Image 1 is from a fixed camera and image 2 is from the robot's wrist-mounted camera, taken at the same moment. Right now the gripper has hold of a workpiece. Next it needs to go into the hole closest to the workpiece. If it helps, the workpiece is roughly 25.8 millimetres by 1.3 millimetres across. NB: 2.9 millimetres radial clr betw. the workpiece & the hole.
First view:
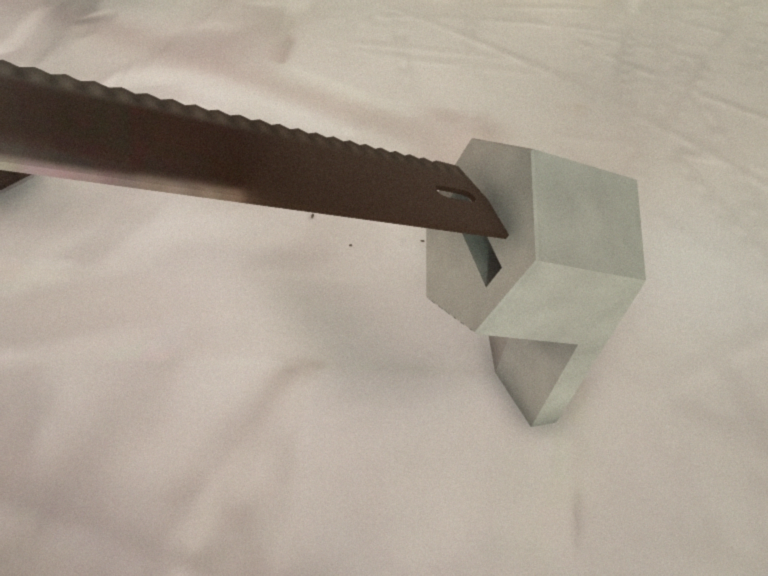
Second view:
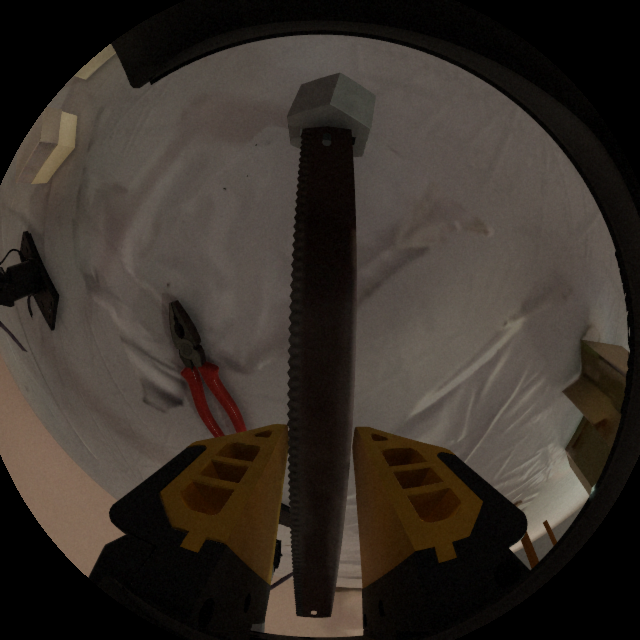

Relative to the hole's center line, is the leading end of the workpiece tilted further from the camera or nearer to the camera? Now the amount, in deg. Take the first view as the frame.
further, 10°

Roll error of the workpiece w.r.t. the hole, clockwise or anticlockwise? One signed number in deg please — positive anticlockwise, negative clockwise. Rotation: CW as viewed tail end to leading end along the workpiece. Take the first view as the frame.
3

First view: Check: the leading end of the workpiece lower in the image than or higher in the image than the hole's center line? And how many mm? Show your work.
Leading end at [486, 201], hole at [472, 231]
Gap along the axis ≈ 1.6 mm
Pushed straight in, it lands at [491, 203]
Its miss has a component of 32.1 px toward the top of the picture
Scale that way ≈ 4.1 px/mm
Offset = 32.1 / 4.1 = 7.8 mm
=> higher, 7.8 mm

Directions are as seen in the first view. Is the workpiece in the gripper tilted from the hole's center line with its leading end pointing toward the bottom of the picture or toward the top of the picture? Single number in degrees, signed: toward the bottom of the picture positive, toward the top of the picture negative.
-2

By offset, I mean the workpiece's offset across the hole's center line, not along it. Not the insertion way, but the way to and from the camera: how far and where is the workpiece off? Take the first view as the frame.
5.1 mm too close to the camera
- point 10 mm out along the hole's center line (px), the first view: [439, 225]
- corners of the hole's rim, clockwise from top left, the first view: [460, 181], [502, 267], [486, 287], [447, 201]
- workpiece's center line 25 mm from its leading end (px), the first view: [405, 186]
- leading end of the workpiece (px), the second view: [327, 127]
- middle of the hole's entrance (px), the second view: [327, 136]
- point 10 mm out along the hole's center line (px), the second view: [324, 148]
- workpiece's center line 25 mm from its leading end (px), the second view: [326, 158]
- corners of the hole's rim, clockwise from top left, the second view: [299, 128], [355, 137], [354, 145], [300, 136]
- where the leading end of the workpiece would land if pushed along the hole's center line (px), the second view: [327, 125]
